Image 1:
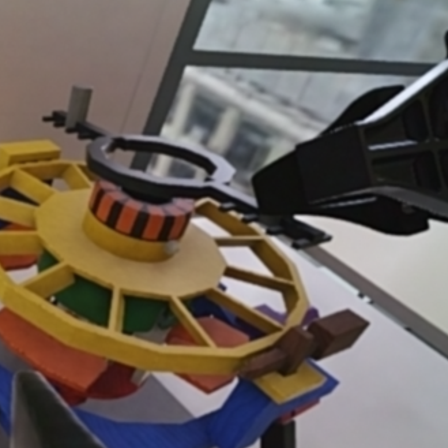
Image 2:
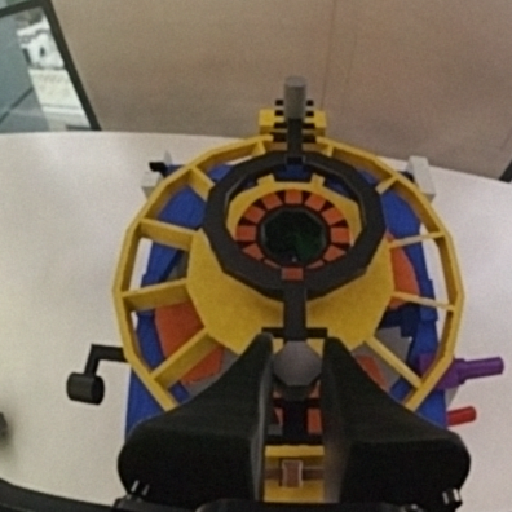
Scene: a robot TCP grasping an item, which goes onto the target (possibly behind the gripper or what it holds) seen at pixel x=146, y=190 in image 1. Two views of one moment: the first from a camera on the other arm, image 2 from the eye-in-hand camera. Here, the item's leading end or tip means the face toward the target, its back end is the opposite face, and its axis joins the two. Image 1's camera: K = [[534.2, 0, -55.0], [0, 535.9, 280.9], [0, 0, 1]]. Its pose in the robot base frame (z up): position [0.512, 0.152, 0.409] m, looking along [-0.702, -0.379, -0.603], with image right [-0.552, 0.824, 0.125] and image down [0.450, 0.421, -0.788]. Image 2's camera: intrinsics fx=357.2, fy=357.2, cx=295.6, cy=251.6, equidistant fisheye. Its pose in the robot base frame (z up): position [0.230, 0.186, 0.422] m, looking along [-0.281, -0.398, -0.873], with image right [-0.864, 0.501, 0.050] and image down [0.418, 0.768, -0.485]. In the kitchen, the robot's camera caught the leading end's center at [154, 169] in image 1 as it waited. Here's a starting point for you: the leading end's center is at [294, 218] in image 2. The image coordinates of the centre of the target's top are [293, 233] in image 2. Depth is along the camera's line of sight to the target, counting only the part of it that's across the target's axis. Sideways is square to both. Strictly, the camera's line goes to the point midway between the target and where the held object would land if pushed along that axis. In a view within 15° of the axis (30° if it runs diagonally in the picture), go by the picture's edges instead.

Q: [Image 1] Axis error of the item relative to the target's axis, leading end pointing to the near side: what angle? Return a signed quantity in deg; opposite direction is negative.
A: 2

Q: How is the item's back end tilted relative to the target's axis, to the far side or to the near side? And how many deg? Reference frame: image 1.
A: 2° to the far side

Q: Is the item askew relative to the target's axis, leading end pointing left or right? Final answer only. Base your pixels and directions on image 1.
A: right

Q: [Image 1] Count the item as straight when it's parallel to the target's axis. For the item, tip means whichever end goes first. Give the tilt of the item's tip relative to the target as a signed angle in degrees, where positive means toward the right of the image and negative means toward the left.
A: +5°

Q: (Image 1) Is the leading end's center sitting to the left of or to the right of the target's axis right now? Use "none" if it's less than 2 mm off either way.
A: none

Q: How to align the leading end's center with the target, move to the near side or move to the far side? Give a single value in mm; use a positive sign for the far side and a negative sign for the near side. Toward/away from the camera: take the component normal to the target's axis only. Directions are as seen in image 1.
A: 1
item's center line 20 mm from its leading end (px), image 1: [164, 138]
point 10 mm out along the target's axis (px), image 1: [151, 176]
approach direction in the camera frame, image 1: [-0.13, 0.79, 0.60]
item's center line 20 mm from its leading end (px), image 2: [295, 189]
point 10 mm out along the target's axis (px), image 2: [294, 223]
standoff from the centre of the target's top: 15 mm
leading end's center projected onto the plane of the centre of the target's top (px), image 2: [293, 234]
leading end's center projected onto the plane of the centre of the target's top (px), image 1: [146, 191]

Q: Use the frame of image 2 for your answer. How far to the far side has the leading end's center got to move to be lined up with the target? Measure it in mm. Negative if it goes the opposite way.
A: 1

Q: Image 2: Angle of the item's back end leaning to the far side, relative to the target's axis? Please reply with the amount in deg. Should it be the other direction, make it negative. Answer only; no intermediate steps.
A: 5
